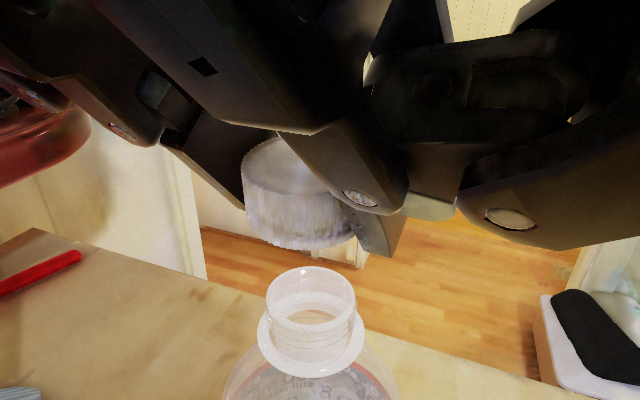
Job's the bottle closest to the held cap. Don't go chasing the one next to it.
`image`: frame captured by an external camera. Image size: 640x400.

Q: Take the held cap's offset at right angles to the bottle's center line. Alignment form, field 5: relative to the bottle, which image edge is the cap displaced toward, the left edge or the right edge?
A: Left edge

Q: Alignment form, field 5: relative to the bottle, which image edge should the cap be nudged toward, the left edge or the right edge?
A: Right edge

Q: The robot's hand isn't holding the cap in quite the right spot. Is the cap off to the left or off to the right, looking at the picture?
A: It's off to the left.

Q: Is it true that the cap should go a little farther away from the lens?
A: No

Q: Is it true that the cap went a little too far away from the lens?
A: Yes

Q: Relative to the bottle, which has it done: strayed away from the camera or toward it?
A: away

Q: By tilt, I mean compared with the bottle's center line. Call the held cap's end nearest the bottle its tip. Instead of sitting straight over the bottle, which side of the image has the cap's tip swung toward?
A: Right

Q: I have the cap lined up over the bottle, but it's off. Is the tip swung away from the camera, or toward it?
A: Away from the camera.

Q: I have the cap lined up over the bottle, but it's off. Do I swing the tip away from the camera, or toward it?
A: Toward the camera.

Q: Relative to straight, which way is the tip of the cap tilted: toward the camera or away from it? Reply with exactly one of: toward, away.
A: away
